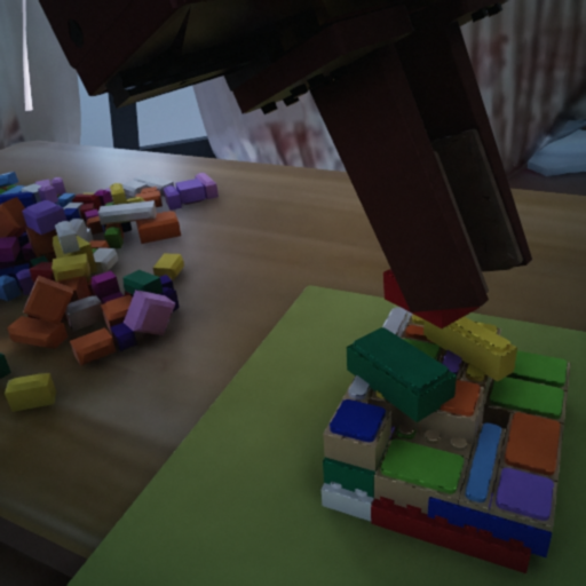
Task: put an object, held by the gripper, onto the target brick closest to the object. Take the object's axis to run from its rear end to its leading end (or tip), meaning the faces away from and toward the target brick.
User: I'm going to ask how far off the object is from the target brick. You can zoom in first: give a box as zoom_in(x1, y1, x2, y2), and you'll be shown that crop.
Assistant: zoom_in(290, 210, 530, 450)
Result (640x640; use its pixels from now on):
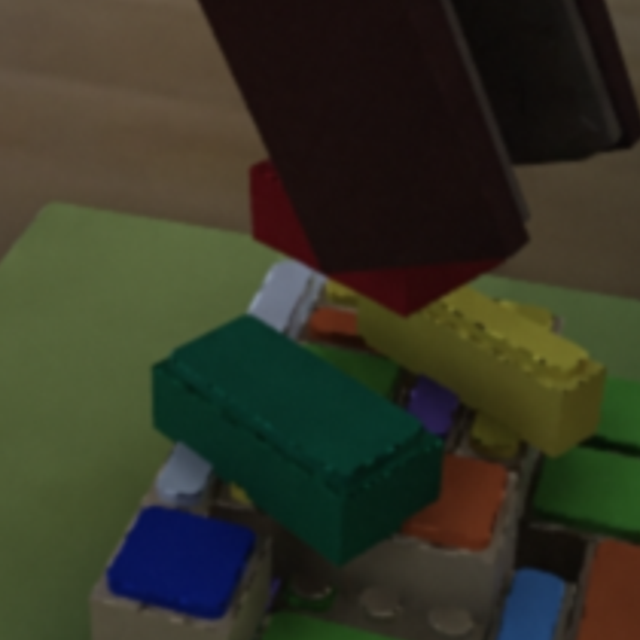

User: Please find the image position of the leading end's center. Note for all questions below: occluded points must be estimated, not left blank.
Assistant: x=375, y=250

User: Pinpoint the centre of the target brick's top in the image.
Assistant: x=292, y=387

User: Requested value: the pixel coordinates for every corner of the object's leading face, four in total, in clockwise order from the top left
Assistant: x=252, y=238, x=349, y=190, x=505, y=262, x=405, y=318

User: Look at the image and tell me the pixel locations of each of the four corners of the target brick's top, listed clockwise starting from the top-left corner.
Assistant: x=162, y=353, x=248, y=309, x=433, y=425, x=342, y=479

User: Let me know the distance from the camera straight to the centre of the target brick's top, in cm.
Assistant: 18.8 cm

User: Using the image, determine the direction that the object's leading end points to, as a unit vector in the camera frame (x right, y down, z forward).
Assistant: [0.12, 0.86, 0.49]

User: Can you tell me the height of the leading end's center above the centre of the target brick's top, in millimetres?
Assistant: 13.7 mm

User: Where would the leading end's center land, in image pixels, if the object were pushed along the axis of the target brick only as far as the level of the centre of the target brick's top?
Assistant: x=370, y=347

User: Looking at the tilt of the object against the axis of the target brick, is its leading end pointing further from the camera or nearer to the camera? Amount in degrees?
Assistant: Nearer, 1 degree

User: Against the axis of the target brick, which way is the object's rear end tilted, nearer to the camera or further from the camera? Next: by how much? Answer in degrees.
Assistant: Further, 1 degree

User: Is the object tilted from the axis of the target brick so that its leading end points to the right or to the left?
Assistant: Right

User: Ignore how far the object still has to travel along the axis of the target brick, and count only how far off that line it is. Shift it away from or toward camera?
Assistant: Toward

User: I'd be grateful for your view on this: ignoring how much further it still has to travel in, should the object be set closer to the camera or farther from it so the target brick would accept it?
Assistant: closer

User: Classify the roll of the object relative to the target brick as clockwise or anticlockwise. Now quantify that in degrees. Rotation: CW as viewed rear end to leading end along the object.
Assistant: 0 degrees
